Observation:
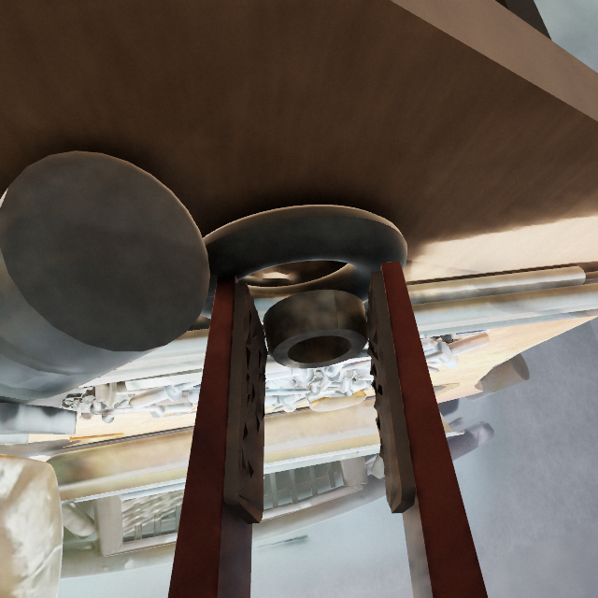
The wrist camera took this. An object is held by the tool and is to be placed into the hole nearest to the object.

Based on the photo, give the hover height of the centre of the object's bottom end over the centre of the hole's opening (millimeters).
5.1 mm
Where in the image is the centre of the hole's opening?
(296, 294)
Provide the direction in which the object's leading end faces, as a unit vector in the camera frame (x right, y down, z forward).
[-0.13, -0.86, 0.50]
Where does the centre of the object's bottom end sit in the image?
(313, 316)
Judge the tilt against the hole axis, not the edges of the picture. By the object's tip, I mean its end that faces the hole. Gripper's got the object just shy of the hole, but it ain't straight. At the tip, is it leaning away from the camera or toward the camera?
Away
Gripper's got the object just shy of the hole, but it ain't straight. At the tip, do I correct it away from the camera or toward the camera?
Toward
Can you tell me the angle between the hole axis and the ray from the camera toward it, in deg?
70.2°
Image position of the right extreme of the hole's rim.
(369, 281)
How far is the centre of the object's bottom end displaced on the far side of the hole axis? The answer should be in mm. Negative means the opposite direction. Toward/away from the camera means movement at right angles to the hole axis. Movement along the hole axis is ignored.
+2.2
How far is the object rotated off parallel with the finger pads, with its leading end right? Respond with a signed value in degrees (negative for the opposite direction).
-5.8
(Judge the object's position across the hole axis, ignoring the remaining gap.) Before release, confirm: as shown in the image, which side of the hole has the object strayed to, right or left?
Right
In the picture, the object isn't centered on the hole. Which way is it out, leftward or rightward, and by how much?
Rightward, 3.0 mm
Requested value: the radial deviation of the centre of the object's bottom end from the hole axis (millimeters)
3.8 mm
